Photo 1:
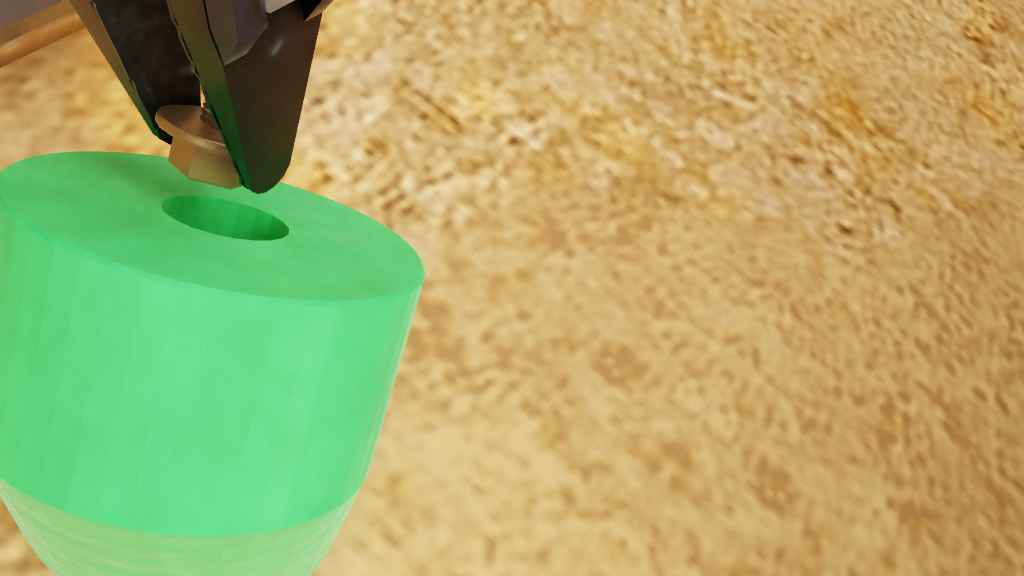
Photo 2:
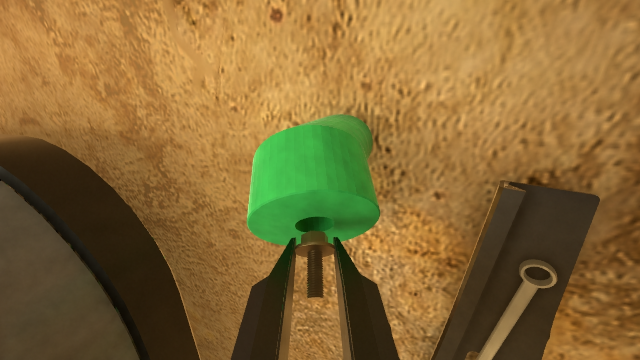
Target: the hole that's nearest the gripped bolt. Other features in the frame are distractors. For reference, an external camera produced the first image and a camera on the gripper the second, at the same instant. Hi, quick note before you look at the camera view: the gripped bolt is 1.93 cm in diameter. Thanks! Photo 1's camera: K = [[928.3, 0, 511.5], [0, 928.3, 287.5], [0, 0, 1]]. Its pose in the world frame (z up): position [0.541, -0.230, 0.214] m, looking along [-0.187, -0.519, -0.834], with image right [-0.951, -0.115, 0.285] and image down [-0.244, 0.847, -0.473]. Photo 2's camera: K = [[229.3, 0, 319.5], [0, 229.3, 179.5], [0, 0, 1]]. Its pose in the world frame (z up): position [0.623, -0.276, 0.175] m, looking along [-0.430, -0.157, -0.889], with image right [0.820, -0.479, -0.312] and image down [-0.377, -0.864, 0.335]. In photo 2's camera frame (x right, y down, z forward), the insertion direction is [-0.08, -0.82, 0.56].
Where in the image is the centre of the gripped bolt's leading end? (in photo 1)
[210, 174]
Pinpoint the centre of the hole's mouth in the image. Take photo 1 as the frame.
[226, 217]
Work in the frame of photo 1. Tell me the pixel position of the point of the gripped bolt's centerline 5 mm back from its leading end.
[218, 144]
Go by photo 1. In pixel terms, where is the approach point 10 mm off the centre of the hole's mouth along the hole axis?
[239, 160]
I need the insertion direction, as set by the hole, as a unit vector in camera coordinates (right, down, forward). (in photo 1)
[-0.29, 0.91, 0.28]
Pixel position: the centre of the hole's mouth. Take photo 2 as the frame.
[314, 225]
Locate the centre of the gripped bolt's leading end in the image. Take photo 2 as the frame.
[314, 235]
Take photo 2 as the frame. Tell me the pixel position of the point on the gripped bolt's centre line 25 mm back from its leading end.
[315, 291]
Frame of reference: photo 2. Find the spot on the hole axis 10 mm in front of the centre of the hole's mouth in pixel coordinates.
[316, 243]
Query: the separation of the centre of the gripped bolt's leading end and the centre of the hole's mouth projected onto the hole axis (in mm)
7.8 mm
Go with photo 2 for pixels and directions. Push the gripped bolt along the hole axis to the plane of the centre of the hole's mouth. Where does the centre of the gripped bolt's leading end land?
[313, 220]
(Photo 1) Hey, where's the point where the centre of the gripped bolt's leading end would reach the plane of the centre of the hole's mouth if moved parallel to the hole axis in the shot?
[201, 220]
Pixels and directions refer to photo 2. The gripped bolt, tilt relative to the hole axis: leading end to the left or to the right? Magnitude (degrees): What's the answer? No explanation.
right, 3°
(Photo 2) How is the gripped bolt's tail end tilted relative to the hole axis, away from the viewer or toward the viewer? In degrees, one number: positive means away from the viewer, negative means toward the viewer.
-1
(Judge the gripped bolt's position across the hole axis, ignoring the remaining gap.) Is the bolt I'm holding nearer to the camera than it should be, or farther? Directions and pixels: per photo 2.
It's nearer than it should be.
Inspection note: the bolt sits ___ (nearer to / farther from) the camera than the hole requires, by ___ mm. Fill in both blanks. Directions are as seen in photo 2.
Nearer to, 6.1 mm
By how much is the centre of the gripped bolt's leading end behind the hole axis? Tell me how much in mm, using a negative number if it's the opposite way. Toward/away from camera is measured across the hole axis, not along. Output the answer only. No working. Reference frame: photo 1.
-4.8
